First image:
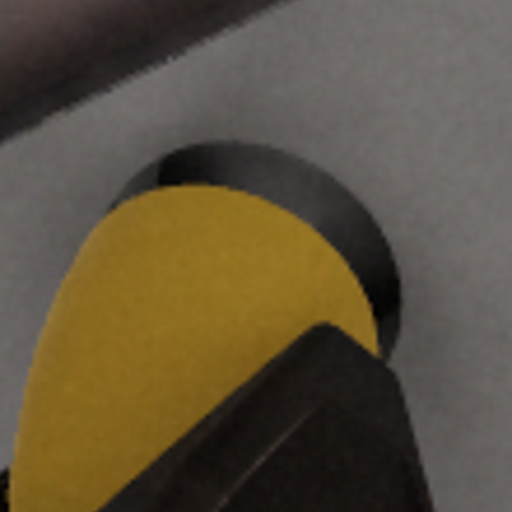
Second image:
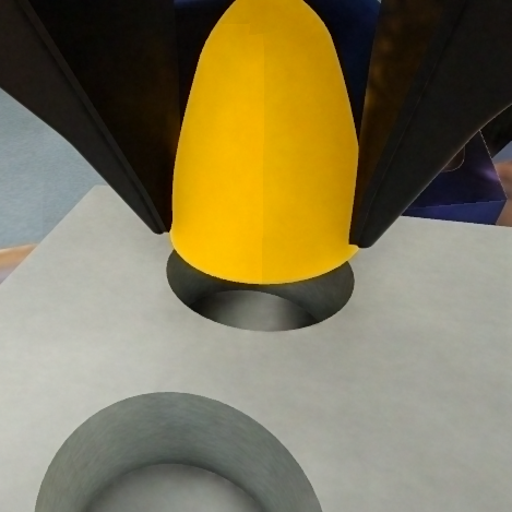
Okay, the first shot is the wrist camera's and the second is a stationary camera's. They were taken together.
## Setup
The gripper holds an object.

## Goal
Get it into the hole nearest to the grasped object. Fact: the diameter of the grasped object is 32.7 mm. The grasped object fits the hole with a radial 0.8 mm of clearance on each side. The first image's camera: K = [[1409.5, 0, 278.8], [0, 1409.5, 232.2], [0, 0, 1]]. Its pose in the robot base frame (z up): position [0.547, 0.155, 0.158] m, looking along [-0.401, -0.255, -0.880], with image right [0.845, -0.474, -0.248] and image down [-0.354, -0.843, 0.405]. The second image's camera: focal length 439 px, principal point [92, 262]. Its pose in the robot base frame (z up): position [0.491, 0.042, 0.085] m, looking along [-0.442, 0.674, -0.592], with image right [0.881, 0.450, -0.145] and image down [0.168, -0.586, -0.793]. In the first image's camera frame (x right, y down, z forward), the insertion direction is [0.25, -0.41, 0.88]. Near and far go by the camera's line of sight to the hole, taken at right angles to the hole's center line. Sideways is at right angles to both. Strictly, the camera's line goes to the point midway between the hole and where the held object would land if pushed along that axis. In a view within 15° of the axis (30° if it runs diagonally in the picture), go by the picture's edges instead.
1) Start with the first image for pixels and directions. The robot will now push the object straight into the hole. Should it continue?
No. Swing the object's rear end 4.0 degrees nearer to the camera, pivoting on its leading end. Then guide it straight in.
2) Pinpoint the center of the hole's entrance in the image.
[244, 291]
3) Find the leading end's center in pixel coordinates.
[222, 328]
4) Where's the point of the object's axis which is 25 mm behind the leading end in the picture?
[129, 474]
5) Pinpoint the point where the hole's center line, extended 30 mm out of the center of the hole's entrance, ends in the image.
[153, 440]
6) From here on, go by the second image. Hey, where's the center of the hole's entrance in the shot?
[254, 267]
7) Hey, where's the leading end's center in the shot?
[260, 227]
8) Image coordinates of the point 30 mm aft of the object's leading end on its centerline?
[262, 54]
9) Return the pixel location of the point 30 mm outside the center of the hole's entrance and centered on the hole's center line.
[268, 116]
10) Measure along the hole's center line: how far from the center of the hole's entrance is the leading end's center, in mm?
9.2 mm
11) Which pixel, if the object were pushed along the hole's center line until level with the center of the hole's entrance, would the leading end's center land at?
[257, 267]
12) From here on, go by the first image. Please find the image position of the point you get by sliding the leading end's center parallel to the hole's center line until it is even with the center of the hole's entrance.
[246, 288]
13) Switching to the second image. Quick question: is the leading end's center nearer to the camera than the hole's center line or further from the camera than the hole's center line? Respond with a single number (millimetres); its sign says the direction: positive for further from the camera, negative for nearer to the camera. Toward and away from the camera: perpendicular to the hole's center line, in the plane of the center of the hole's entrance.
0.2
